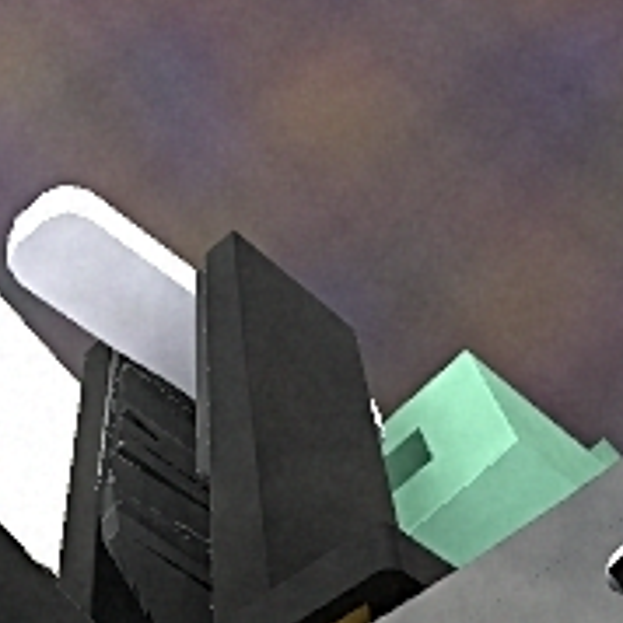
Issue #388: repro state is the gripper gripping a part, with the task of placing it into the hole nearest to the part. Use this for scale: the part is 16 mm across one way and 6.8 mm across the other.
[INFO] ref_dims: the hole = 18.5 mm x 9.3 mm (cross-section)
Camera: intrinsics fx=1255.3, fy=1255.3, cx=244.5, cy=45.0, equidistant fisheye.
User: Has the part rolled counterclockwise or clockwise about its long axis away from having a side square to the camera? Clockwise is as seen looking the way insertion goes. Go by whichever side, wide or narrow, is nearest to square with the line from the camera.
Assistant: clockwise
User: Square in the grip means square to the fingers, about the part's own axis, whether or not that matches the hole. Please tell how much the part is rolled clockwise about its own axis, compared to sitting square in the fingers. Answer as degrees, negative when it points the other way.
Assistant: -2
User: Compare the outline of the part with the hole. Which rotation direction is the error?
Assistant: Clockwise
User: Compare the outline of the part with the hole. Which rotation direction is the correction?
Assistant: Counterclockwise
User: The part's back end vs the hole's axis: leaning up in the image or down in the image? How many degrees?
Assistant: down, 1 degree
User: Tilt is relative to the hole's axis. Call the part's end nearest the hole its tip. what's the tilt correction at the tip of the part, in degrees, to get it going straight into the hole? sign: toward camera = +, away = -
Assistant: +2°
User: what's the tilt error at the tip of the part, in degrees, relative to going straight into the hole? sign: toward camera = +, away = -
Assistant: -2°
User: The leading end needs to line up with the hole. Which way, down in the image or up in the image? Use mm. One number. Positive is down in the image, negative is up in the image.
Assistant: 0.6
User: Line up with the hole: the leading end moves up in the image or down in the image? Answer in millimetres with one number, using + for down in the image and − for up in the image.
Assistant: 0.6
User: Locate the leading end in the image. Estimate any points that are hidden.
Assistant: (359, 450)
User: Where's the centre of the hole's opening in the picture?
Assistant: (388, 475)
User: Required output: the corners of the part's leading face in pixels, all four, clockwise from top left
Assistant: (328, 457), (383, 416), (391, 443), (334, 484)
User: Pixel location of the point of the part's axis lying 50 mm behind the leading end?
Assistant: (151, 307)
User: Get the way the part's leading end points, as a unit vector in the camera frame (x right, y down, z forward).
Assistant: [0.69, 0.60, 0.40]
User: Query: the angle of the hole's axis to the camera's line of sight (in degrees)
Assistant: 52 degrees
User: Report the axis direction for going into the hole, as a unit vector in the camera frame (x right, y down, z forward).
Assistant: [0.69, 0.63, 0.36]
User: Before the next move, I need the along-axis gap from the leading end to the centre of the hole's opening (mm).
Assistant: 8.4 mm
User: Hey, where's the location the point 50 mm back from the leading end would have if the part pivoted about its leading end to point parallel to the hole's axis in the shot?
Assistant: (151, 298)
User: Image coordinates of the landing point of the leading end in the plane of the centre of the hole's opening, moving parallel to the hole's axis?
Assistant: (389, 472)
